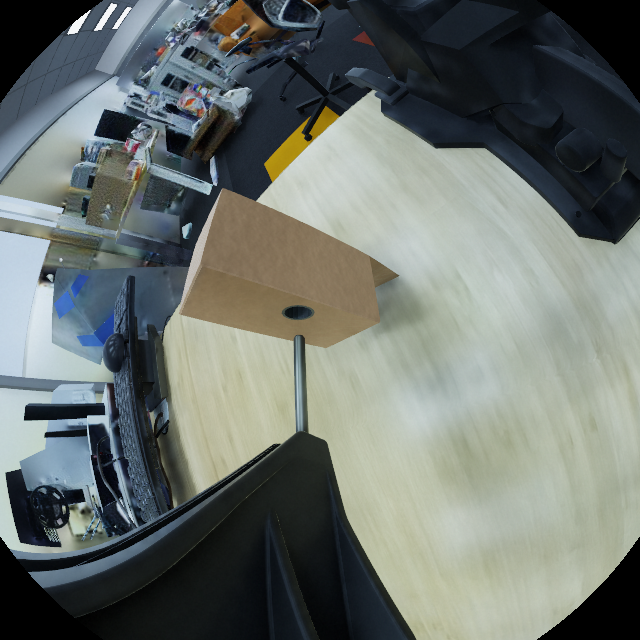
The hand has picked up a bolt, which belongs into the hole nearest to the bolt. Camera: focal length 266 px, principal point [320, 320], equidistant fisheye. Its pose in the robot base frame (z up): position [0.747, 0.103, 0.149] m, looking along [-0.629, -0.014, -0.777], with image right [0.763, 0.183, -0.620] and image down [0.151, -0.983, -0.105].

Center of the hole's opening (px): [298, 313]
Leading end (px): [299, 336]
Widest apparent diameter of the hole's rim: 27 px
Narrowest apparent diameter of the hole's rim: 12 px
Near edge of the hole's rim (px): [298, 306]
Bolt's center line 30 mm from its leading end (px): [301, 418]
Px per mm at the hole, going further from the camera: 1.2
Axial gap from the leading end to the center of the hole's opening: 8.0 mm
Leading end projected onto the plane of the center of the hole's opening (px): [298, 316]
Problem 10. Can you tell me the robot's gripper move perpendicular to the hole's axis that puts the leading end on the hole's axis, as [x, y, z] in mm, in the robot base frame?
[1.6, 1.4, 2.4]
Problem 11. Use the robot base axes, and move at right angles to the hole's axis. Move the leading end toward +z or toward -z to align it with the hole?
+z
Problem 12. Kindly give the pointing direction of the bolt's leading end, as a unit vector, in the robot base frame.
[-0.45, 0.87, -0.21]
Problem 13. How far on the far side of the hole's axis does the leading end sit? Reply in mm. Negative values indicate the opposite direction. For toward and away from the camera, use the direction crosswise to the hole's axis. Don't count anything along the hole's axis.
3.2
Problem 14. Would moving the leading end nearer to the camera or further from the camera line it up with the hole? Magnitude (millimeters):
Nearer, 3.2 mm
